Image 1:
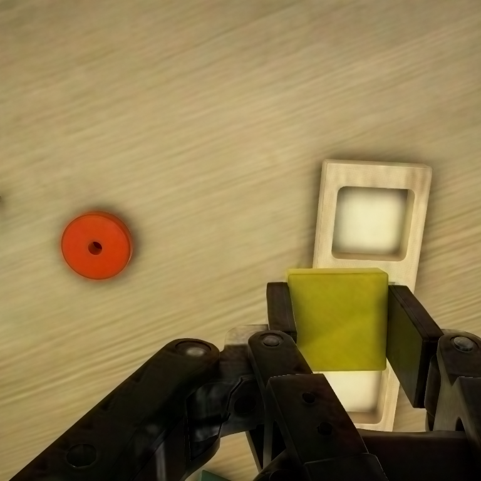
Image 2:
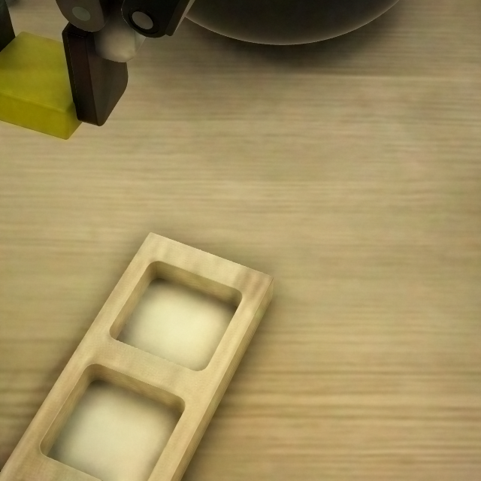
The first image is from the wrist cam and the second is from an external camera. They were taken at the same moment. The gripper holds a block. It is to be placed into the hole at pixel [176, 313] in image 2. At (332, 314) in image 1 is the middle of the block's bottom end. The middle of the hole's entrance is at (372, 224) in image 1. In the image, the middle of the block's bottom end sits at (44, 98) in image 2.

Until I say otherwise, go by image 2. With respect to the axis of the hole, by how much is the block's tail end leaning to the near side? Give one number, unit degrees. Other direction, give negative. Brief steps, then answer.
If it were straight, the block would be seen about 46° from end-on
It's seen about 55° from end-on
Its tail end leans 55 - 46 = 9° to the far side, so its leading end points to the near side
=> -9

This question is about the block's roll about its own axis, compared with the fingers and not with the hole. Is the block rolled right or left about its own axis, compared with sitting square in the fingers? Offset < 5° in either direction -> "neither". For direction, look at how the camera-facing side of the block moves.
neither

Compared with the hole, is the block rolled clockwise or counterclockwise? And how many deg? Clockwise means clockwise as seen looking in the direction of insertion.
Counterclockwise, 3°

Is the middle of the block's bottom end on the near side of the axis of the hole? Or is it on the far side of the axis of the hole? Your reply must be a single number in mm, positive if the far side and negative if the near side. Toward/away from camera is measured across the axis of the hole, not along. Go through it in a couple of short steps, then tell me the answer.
Image 2: leading end at (44, 98), hole at (176, 313)
Image 1: leading end at (332, 314), hole at (372, 224)
Let g be the gap along the axis, d the offset away from image 2's camera, and s the offset to the right in image 2
s ≈ -34.6 mm
In image 2 it looks 66.7 mm out along the axis: 0.55 g + 0.83 d + 0.07 s = 66.7
In image 1 it looks 13.6 mm out along the axis: 0.36 g - 0.91 d + 0.22 s = 13.6
Solving: g = 100.7 mm, d = 16.5 mm
=> 16.5

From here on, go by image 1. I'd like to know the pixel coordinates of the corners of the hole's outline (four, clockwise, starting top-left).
(338, 185), (416, 189), (405, 262), (330, 258)

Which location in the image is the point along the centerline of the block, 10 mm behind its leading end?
(337, 322)

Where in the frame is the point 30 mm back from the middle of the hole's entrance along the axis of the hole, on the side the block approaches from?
(388, 242)

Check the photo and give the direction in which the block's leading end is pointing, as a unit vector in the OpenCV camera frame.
[-0.01, -0.12, 0.99]

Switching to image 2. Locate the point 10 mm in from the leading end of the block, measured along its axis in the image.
(43, 70)

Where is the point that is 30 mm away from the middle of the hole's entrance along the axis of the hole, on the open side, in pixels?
(174, 266)

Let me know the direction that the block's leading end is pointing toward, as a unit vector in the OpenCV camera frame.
[-0.09, 0.73, 0.68]

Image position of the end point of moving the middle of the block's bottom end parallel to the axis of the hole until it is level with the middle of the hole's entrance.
(81, 289)

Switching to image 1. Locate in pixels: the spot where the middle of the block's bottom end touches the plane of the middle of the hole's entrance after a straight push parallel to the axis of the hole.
(298, 231)

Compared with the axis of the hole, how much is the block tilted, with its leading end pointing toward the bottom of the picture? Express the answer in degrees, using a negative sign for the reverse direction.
10

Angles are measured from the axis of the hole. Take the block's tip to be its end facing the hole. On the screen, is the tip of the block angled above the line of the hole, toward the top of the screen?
No
